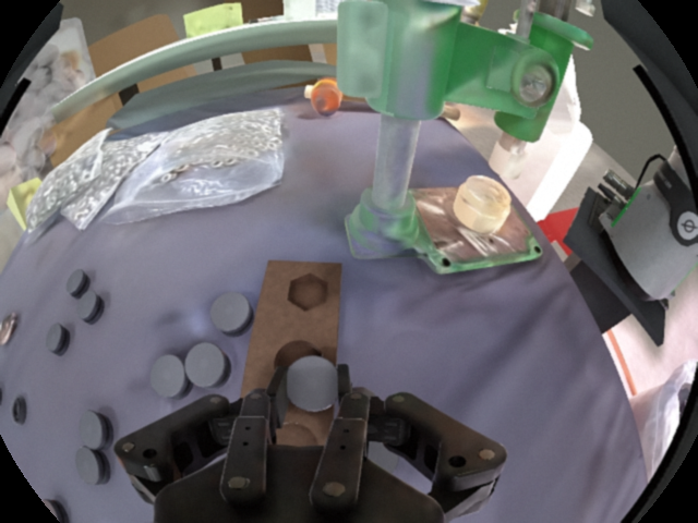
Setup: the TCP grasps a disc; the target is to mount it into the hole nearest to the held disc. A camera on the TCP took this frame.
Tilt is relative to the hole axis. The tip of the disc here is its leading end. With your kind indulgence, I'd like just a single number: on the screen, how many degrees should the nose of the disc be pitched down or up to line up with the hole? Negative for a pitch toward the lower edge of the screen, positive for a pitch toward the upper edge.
-4°

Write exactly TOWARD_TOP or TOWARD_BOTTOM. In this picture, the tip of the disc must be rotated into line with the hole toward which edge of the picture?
TOWARD_BOTTOM

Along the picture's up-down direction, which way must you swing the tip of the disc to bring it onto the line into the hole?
Downward

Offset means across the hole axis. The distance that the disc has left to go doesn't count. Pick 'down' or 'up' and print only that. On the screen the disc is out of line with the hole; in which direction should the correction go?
up

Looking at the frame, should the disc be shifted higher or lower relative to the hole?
Higher

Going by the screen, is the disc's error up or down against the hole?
The error is down on the screen.

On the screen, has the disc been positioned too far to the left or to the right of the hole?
It has been positioned too far to the right.
